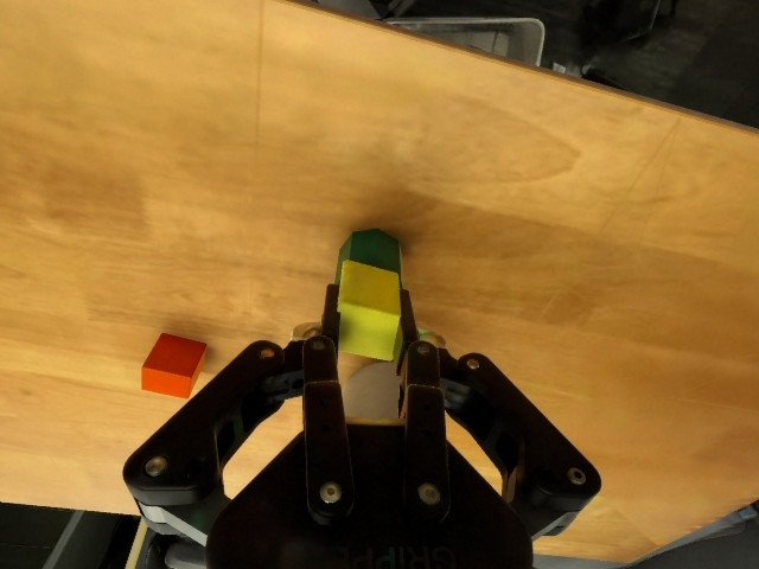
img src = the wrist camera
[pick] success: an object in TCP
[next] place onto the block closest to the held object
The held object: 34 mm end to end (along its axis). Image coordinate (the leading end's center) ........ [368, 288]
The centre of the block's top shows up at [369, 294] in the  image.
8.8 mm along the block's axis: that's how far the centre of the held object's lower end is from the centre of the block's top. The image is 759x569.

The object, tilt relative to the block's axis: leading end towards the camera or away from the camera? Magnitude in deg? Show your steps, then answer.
If it were straight, the object would be seen about 40° from end-on
It's seen about 36° from end-on
Its tail end leans 40 - 36 = 4° towards the camera, so its leading end points away from the camera
Final answer: Away, 4°

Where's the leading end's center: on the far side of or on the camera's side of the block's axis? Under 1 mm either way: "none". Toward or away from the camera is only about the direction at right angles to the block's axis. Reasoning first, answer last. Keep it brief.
Leading end at [368, 288], block at [369, 294]
Gap along the axis ≈ 8.8 mm
Pushed straight on, it lands at [369, 277]
Its miss has a component of 16.7 px towards the camera
Scale that way ≈ 1.42 px/mm
Offset = 16.7 / 1.42 = 11.8 mm
Final answer: Camera's side

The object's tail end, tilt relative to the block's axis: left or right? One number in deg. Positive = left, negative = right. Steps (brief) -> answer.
Leading end at [368, 288]
30 mm back along its center line: [367, 327]
If it were straight, that would be at [366, 330]
The difference has a component of 1.1 px right
At about 2.21 px/mm, that's 1.1 / 2.21 = 0.5 mm
Its tail end leans asin(0.5 / 30) = 1° that way, so its leading end points left
Final answer: -1
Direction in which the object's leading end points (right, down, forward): [-0.01, -0.59, 0.81]
